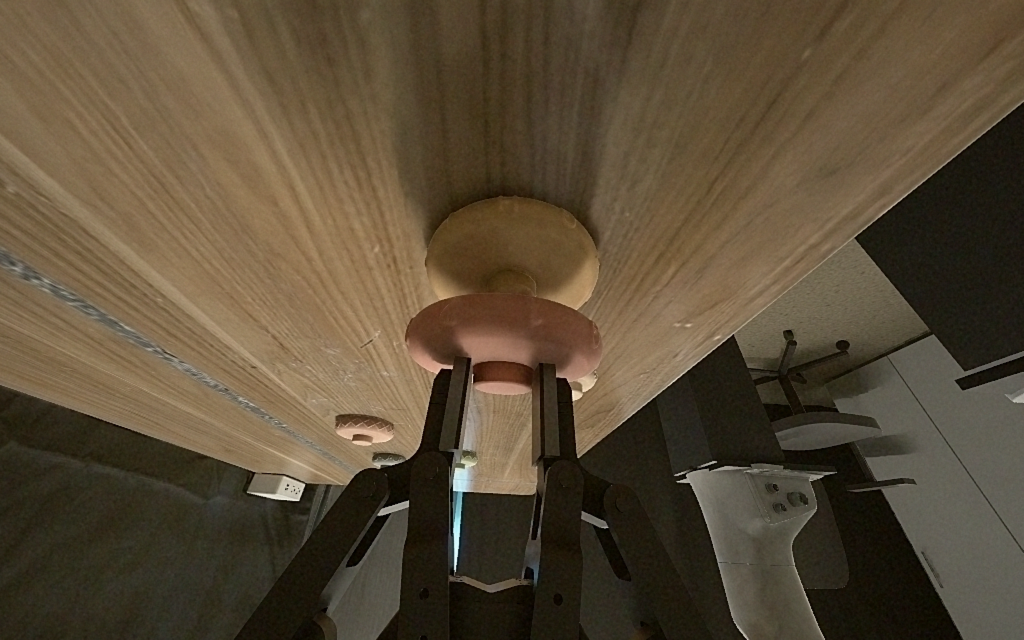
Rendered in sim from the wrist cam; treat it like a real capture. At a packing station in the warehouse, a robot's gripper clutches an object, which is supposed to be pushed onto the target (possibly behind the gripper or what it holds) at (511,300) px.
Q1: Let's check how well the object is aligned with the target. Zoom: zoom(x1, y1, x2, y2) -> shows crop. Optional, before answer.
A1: zoom(380, 210, 620, 450)
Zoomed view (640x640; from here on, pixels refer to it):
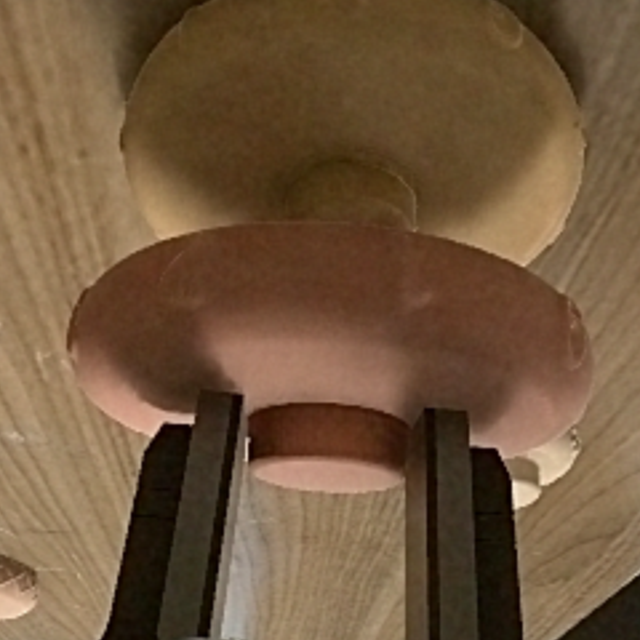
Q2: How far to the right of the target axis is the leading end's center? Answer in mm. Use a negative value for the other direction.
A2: -1.7
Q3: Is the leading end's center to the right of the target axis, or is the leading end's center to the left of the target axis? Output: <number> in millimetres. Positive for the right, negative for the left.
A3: -1.7
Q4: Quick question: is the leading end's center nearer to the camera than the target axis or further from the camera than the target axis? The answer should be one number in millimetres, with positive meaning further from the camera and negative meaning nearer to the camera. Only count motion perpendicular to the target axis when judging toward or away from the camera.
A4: -7.7
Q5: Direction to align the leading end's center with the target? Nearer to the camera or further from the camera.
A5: Further
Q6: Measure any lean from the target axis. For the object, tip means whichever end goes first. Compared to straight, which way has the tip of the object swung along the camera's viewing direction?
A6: Toward the camera
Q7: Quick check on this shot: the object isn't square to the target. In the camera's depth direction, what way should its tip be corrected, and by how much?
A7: Away from the camera, 11°
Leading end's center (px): [336, 326]
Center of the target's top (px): [349, 240]
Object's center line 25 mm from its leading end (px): [326, 469]
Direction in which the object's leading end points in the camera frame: [0.05, -0.91, 0.41]
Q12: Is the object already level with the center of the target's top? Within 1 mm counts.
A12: No
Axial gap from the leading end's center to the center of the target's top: 25.1 mm
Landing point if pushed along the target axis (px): [341, 215]
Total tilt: 11°
